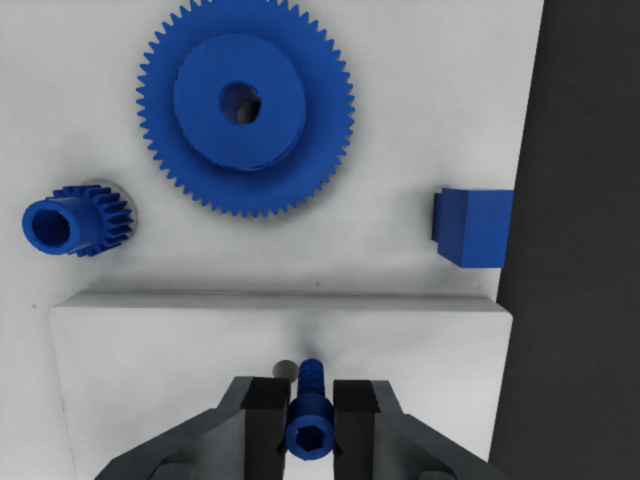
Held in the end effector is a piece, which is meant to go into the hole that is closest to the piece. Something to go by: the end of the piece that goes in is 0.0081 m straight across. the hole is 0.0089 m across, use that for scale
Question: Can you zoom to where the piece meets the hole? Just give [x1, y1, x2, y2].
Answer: [230, 310, 380, 460]
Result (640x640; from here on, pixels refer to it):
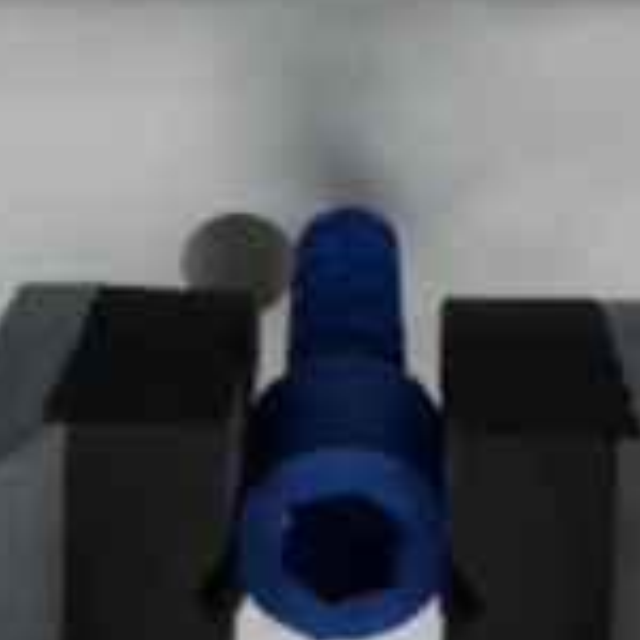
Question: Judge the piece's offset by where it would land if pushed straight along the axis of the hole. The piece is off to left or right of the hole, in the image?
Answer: Right
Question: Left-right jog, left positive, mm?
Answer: 8.3 mm
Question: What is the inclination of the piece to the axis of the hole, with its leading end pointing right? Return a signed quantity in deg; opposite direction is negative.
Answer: 1
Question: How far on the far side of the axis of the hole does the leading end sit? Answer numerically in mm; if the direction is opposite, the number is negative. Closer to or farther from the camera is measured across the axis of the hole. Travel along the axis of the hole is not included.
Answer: -3.4
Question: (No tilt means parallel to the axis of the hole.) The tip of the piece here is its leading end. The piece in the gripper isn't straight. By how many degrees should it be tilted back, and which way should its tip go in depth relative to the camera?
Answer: 3°, tip toward the camera
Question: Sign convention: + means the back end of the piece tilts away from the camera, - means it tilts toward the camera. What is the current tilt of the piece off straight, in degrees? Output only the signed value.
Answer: -3
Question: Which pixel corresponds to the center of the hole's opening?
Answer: (238, 265)
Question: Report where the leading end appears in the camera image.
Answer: (346, 251)
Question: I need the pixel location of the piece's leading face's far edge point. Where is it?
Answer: (343, 299)
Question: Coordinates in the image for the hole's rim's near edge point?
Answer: (241, 214)
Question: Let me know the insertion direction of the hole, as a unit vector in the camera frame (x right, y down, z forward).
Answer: [-0.03, -0.21, 0.98]
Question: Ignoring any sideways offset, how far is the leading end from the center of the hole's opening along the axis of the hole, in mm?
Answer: 2.5 mm
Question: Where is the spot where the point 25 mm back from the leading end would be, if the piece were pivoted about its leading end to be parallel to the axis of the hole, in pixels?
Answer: (347, 518)
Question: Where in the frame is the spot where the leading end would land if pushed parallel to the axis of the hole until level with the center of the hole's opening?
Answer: (346, 231)
